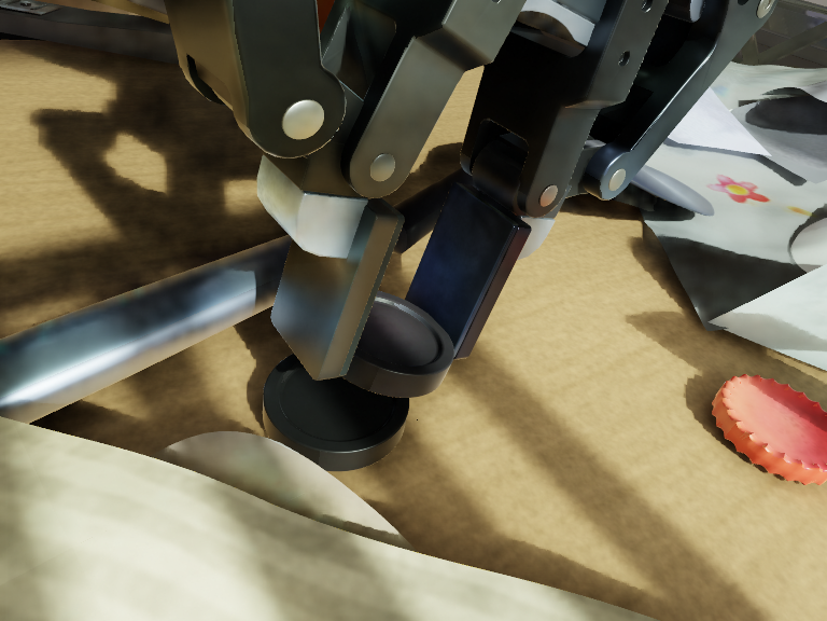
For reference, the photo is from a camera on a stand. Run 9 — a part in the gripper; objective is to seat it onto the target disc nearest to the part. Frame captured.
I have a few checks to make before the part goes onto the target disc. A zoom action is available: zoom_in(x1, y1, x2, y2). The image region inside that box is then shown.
zoom_in(180, 80, 580, 480)
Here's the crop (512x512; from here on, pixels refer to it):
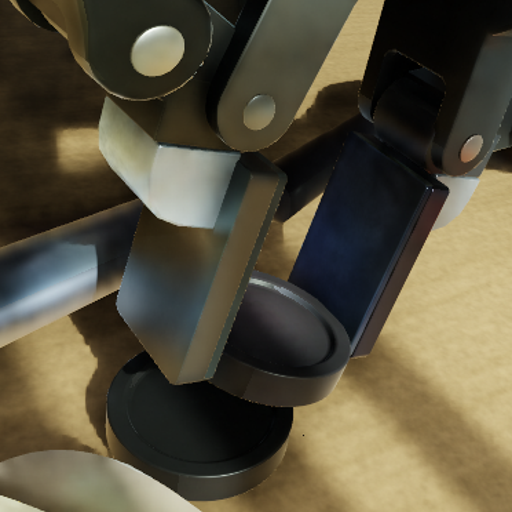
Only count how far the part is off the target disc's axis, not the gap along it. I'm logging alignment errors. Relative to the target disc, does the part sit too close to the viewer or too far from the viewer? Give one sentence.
It sits too far from the viewer.
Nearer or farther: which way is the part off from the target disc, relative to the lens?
Farther
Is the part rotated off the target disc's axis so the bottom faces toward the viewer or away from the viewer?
Toward
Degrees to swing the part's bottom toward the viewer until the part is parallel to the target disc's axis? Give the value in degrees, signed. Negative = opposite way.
-8
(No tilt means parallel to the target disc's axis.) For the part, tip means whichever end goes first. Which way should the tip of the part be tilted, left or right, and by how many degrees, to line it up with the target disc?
Right, 11 degrees
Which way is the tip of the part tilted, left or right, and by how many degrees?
Left, 11 degrees
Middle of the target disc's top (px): (202, 400)
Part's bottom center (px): (254, 346)
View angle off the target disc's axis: 43 degrees
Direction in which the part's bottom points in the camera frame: [-0.37, 0.81, 0.46]
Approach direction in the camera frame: [-0.17, 0.78, 0.61]
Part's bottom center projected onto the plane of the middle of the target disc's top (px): (250, 369)
